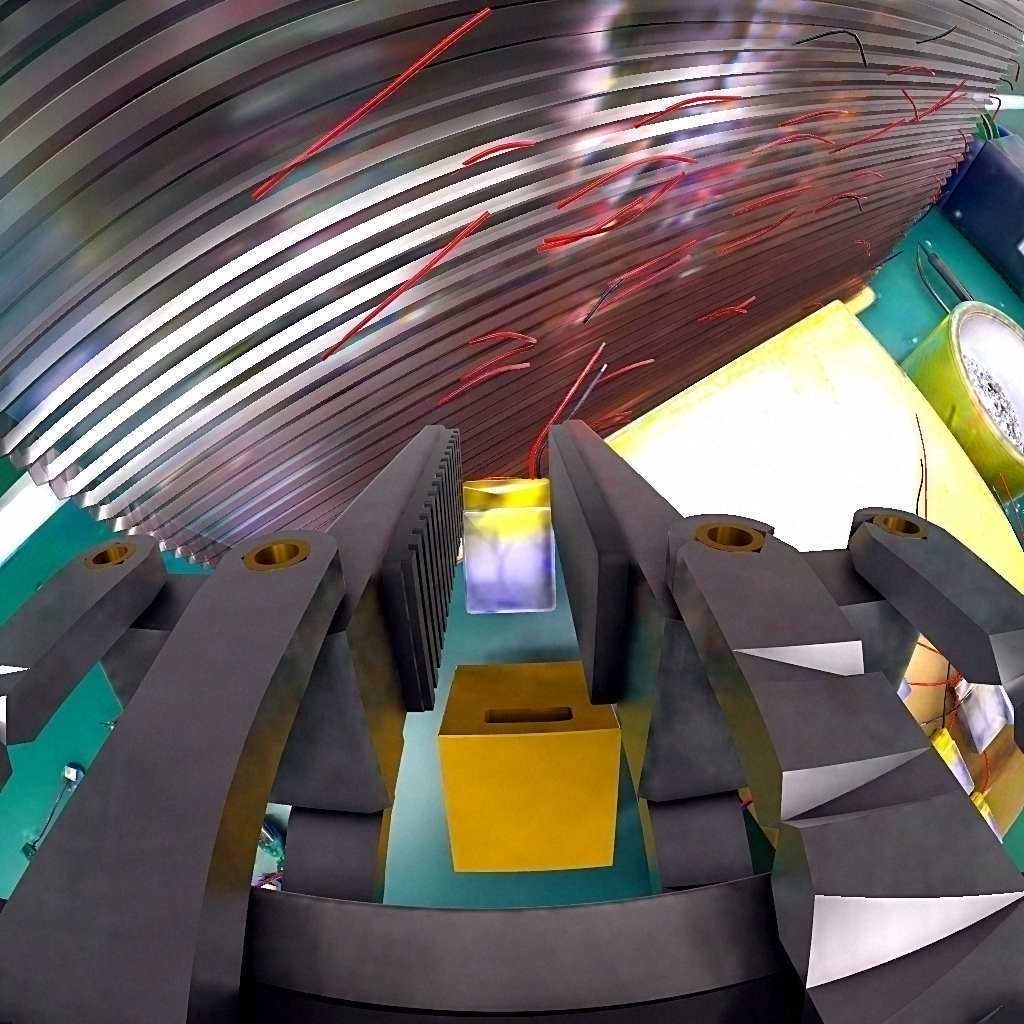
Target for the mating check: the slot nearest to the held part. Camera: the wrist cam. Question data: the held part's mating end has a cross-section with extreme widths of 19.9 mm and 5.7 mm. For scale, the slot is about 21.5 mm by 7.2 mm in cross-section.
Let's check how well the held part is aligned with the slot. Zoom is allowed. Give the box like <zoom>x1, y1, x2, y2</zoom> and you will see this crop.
<zoom>200, 320, 690, 810</zoom>
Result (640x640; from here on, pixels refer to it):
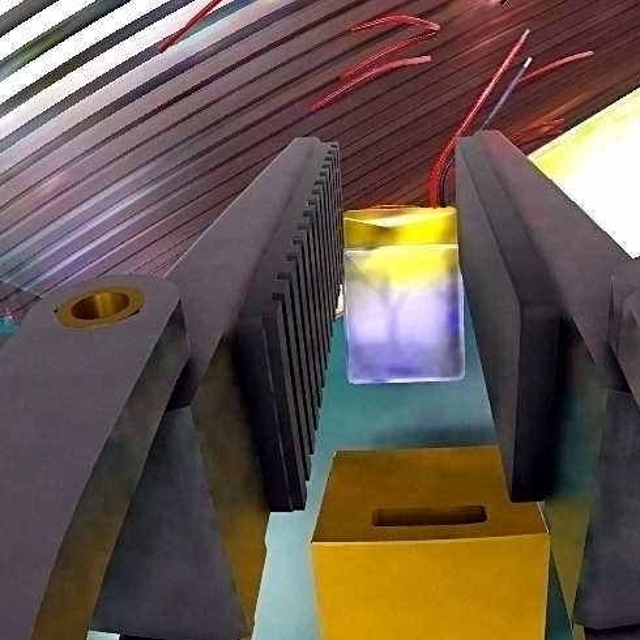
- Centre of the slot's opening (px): (429, 516)
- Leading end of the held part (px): (406, 378)
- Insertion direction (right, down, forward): [0.04, 0.99, 0.12]
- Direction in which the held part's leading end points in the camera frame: [0.04, 0.99, 0.11]
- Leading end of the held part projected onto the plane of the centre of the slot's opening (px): (412, 521)
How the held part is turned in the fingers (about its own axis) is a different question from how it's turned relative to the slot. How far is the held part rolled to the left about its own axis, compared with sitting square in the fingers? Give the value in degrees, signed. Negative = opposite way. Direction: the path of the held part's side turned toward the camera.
2
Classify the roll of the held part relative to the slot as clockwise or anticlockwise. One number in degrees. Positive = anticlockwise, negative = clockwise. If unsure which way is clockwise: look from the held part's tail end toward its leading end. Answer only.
-1
